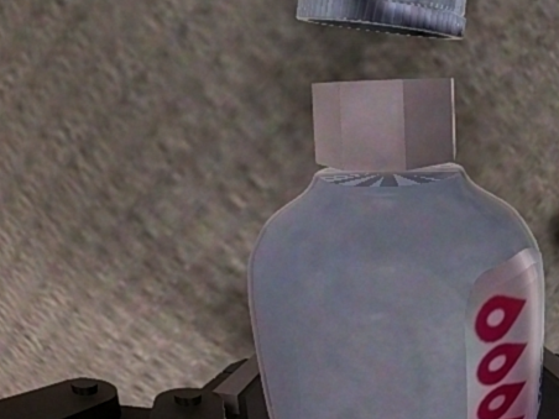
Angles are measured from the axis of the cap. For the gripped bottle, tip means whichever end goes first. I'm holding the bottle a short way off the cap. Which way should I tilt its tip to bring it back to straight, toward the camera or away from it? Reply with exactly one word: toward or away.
toward

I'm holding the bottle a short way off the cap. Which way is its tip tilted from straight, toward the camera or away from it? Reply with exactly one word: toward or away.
away

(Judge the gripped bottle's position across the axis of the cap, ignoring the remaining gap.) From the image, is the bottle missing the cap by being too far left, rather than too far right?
No

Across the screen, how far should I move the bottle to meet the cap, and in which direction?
2.1 mm to the left

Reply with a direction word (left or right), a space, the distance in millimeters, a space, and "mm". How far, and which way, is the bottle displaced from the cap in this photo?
right 2.1 mm

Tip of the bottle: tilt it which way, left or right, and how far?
9.0° to the right

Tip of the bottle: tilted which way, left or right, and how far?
9.0° to the left

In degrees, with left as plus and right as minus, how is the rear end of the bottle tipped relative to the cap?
-9.0°
